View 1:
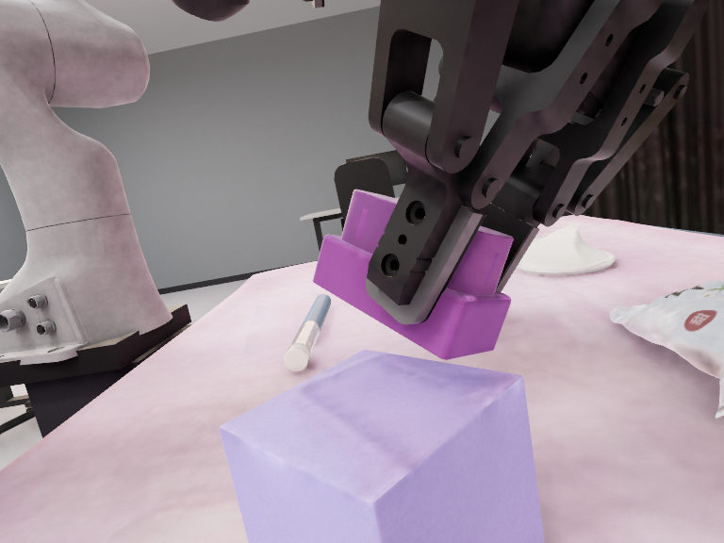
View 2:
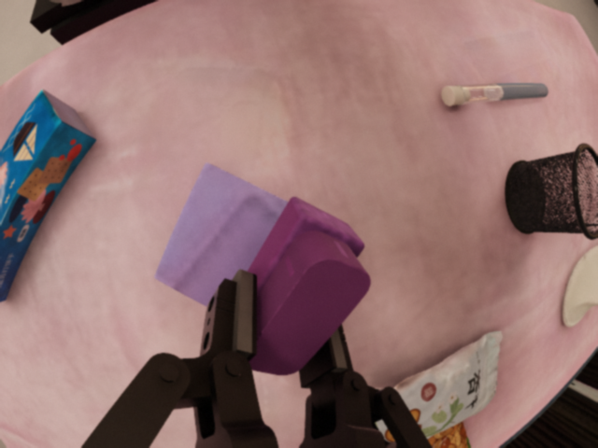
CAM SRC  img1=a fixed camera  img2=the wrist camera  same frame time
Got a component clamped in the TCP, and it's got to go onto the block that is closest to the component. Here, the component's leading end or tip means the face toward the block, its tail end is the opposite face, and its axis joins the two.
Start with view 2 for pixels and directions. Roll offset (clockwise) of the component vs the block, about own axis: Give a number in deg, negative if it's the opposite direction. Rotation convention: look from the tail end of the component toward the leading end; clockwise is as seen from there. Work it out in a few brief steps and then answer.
Across its leading end, its midline runs from (255, 257) to (312, 279)
Matched to the block, that would run from (254, 257) to (312, 278)
So it's rolled about 1° clockwise
Answer: 1
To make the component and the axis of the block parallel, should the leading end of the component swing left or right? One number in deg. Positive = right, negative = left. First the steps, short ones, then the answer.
Leading end at (285, 269)
30 mm back along its center line: (299, 315)
If it were straight, that would be at (292, 283)
The difference has a component of 7.6 px right
At about 2.84 px/mm, that's 7.6 / 2.84 = 2.7 mm
Its tail end leans asin(2.7 / 30) = 5° that way, so its leading end points left
Answer: 5
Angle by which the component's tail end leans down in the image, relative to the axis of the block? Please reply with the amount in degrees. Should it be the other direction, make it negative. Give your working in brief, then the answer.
Leading end at (285, 269)
30 mm back along its center line: (299, 315)
If it were straight, that would be at (292, 283)
The difference has a component of 34.8 px down in the image
At about 2.72 px/mm, that's 34.8 / 2.72 = 12.8 mm
Its tail end leans asin(12.8 / 30) = 25° that way, so its leading end points up in the image
Answer: 25
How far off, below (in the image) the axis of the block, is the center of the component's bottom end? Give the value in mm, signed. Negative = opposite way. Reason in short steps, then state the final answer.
Leading end at (285, 269), block at (233, 250)
Gap along the axis ≈ 19.9 mm
Pushed straight on, it lands at (281, 262)
Its miss has a component of 12.7 px down in the image
Scale that way ≈ 1.94 px/mm
Offset = 12.7 / 1.94 = 6.5 mm
Answer: 6.5
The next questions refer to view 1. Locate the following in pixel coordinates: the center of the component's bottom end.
(397, 313)
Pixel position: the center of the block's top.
(368, 400)
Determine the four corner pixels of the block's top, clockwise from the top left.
(216, 426), (364, 347), (524, 373), (376, 507)
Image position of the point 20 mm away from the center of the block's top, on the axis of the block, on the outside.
(356, 339)
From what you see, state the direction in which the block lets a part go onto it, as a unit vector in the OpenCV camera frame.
[0.18, 0.97, 0.17]
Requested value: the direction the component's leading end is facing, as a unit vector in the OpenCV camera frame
[-0.26, 0.94, 0.22]
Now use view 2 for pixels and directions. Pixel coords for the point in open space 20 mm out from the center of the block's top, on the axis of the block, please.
(229, 254)
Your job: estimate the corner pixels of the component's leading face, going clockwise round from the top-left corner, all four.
(292, 194), (350, 224), (280, 324), (226, 307)
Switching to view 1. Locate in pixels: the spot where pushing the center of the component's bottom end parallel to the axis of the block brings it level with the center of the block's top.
(406, 366)
